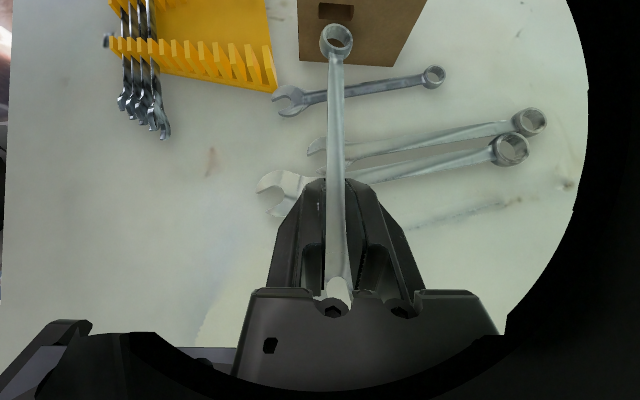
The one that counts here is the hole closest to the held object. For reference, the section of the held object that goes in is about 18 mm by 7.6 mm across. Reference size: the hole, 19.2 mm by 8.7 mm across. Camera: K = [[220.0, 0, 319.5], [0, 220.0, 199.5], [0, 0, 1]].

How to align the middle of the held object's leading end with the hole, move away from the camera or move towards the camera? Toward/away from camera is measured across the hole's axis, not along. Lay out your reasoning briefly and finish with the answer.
Leading end at (336, 29), hole at (335, 12)
Gap along the axis ≈ 3.9 mm
Pushed straight in, it lands at (336, 23)
Its miss has a component of 11.0 px away from the camera
Scale that way ≈ 1.78 px/mm
Offset = 11.0 / 1.78 = 6.2 mm
So: Towards
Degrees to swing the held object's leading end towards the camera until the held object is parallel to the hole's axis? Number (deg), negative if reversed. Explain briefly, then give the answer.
If it were straight, the held object would be seen about 43° from end-on
It's seen about 41° from end-on
Its back end leans 43 - 41 = 2° towards the camera, so its leading end points away from the camera
So: 2
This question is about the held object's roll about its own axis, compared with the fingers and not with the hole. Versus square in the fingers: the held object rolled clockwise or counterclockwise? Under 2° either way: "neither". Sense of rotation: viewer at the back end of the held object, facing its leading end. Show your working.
Across its leading end, its midline runs from (327, 27) to (344, 31)
Square in the fingers, that would run from (327, 29) to (344, 29)
So it's rolled about 11° clockwise
So: Clockwise
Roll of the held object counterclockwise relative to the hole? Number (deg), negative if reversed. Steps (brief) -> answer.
Across its leading end, its midline runs from (327, 27) to (344, 31)
Matched to the hole, that would run from (327, 28) to (344, 29)
So it's rolled about 8° clockwise
So: -8
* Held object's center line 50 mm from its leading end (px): (335, 110)
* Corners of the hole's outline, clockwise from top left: (318, 2), (355, 5), (351, 21), (317, 18)
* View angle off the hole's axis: 41°
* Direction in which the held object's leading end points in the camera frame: [0.02, -0.98, 0.20]
